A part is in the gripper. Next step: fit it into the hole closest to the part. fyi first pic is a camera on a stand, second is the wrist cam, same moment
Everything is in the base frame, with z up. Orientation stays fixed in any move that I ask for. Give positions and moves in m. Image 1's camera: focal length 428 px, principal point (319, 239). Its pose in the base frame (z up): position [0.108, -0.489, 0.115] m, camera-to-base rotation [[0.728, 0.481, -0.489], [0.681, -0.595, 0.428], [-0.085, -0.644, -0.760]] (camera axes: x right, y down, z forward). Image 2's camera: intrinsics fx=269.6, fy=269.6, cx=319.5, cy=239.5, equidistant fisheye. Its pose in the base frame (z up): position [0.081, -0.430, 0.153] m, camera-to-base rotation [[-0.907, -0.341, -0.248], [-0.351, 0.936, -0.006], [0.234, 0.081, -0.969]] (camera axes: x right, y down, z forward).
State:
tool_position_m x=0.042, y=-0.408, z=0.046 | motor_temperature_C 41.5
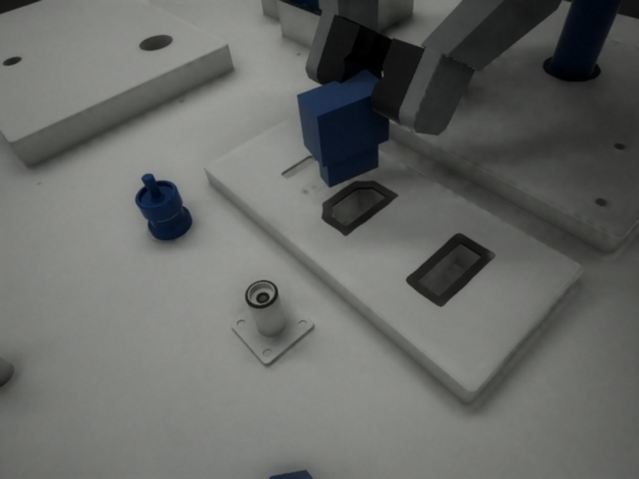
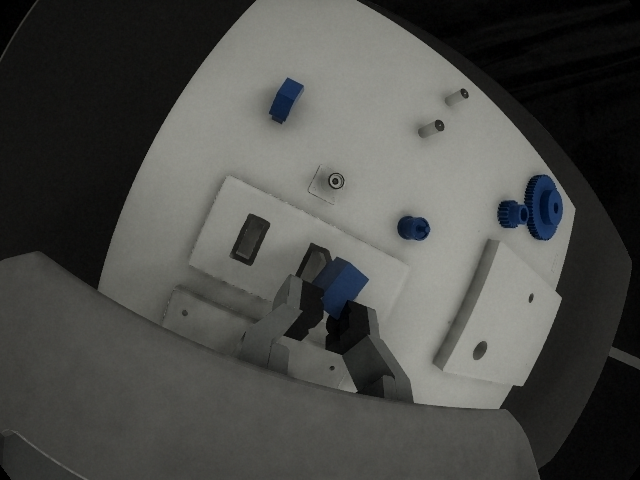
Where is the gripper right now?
x=0.042, y=-0.408, z=0.046
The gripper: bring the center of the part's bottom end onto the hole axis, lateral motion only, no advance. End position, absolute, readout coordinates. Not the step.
x=0.046, y=-0.409, z=0.046
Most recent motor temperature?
41.5 C
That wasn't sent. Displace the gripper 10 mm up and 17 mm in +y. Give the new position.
x=0.042, y=-0.391, z=0.056
